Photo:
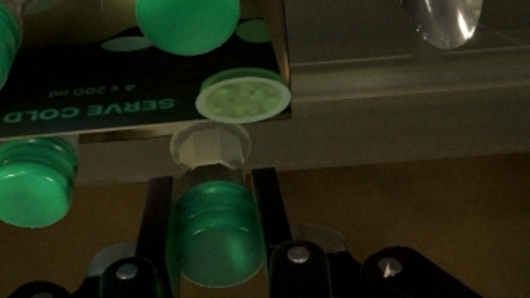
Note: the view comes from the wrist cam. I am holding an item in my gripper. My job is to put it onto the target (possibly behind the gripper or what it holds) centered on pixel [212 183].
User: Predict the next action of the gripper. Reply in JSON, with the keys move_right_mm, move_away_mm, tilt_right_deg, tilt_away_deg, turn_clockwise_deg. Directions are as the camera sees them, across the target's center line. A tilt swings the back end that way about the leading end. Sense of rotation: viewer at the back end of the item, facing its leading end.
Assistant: {"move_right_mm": -0.9, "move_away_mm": -3.4, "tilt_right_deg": 0, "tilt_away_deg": 6, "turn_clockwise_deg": 0}
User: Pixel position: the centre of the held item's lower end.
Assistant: (217, 212)
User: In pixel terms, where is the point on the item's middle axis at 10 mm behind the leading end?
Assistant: (218, 238)
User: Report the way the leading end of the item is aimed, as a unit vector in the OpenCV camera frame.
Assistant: [-0.05, -0.50, 0.87]
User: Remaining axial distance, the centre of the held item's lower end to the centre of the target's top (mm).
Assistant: 8.2 mm
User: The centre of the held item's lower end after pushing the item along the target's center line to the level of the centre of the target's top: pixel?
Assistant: (215, 191)
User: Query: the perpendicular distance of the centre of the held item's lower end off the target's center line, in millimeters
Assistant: 3.6 mm
